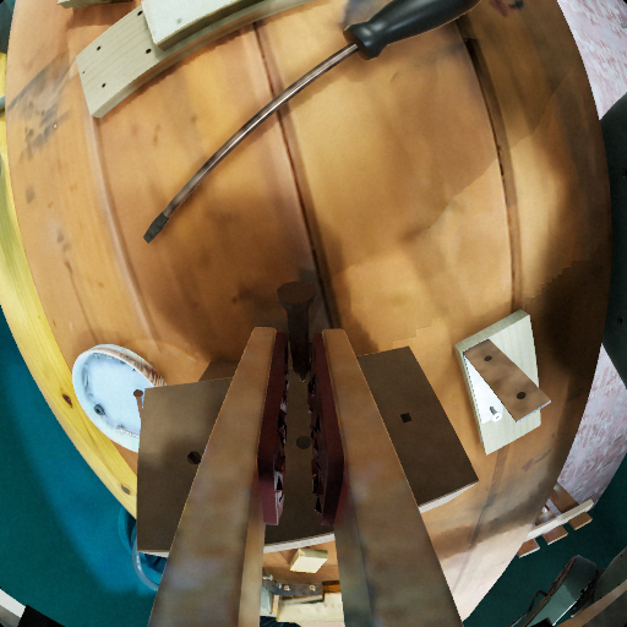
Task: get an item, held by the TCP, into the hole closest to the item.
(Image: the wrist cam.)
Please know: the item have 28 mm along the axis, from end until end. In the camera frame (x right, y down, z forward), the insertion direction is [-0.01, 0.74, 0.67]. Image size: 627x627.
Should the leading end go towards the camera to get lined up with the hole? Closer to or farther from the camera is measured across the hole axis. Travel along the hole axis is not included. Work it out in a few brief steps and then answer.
Leading end at (301, 380), hole at (303, 442)
Gap along the axis ≈ 29.0 mm
Pushed straight in, it lands at (303, 429)
Its miss has a component of 13.4 px away from the camera
Scale that way ≈ 2.65 px/mm
Offset = 13.4 / 2.65 = 5.1 mm
Answer: yes

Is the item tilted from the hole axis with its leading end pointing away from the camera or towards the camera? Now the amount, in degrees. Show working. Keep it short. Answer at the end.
If it were straight, the item would be seen about 35° from end-on
It's seen about 40° from end-on
Its back end leans 40 - 35 = 5° away from the camera, so its leading end points towards the camera
Answer: towards, 5°
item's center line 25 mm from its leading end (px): (296, 302)
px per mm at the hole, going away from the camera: 2.7
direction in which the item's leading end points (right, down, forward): [0.02, 0.80, 0.61]
